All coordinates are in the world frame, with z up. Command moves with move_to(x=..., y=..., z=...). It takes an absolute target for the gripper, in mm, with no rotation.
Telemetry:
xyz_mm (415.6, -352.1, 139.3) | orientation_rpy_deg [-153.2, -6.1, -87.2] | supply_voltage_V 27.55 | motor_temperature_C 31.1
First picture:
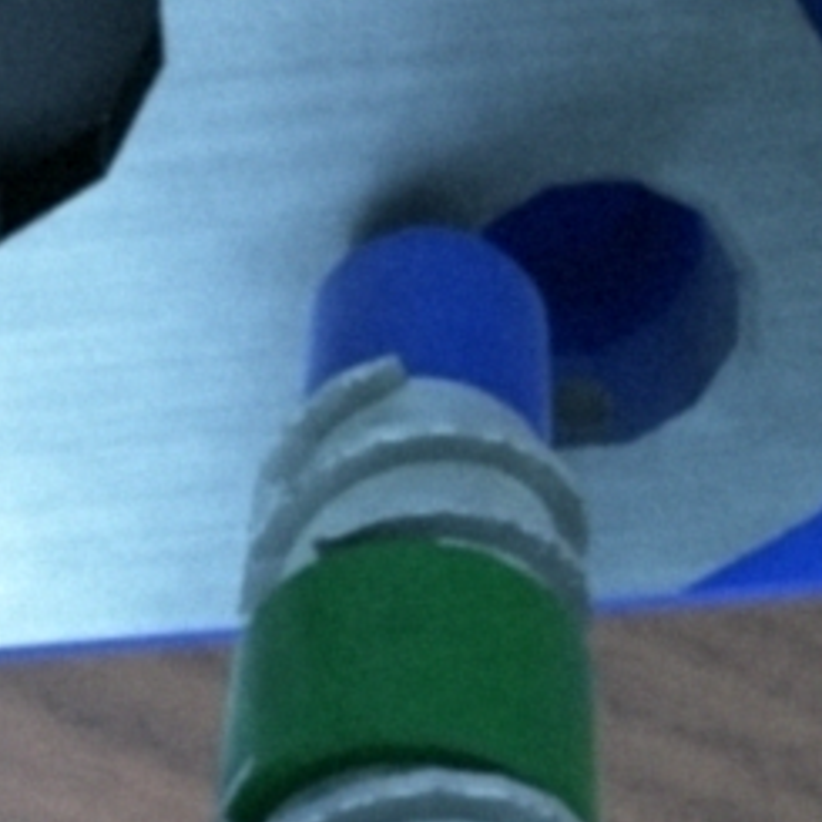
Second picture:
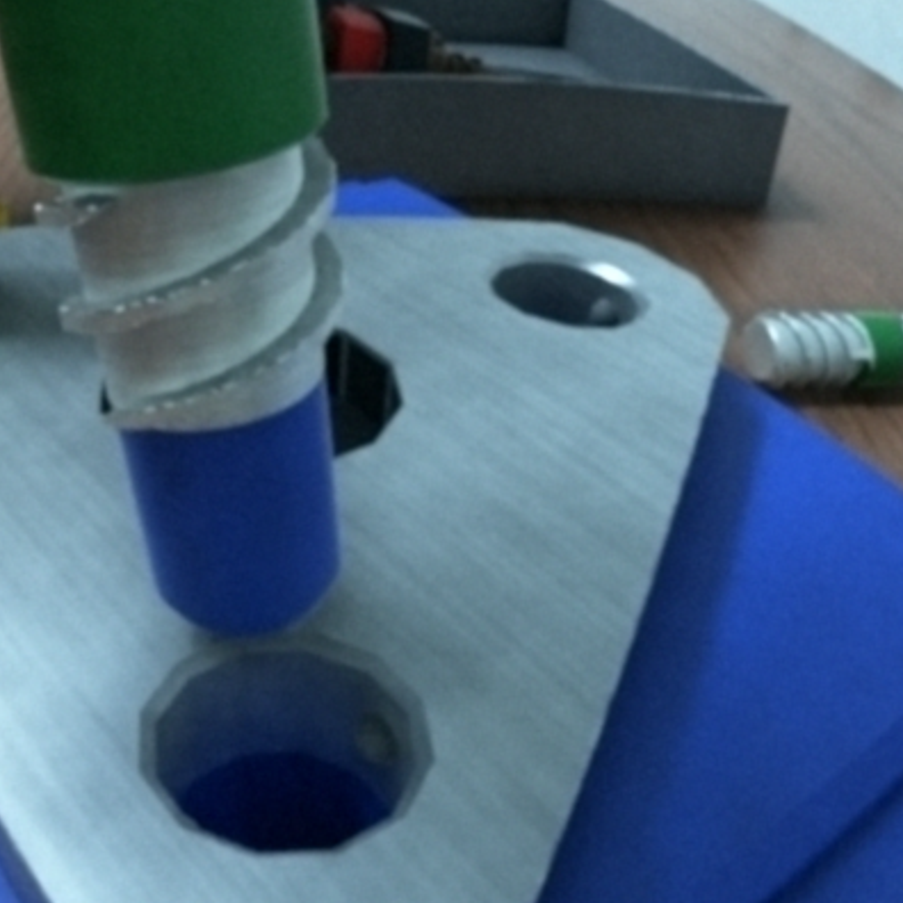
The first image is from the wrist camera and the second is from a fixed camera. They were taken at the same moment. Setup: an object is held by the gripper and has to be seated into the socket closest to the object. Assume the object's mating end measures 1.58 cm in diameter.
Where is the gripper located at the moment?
(415.6, -352.1, 139.3)
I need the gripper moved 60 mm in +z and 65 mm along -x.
move_to(x=350.6, y=-352.1, z=199.3)
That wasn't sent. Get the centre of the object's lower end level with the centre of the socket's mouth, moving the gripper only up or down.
move_to(x=415.6, y=-352.1, z=135.0)
